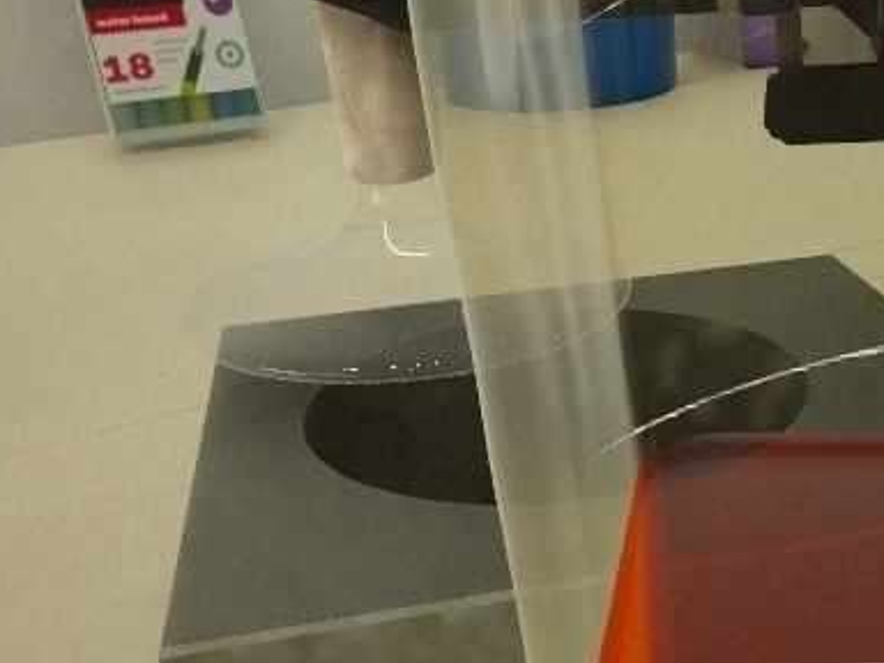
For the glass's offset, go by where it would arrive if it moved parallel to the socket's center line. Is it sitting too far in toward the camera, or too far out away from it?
Too far out away from it
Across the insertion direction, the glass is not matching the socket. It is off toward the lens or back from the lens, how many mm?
Back from the lens, 24.4 mm.
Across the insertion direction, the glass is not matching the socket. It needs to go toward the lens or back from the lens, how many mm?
Toward the lens, 24.4 mm.
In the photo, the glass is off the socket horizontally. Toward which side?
The left side
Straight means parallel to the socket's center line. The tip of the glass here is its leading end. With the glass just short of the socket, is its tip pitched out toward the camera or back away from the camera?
Back away from the camera
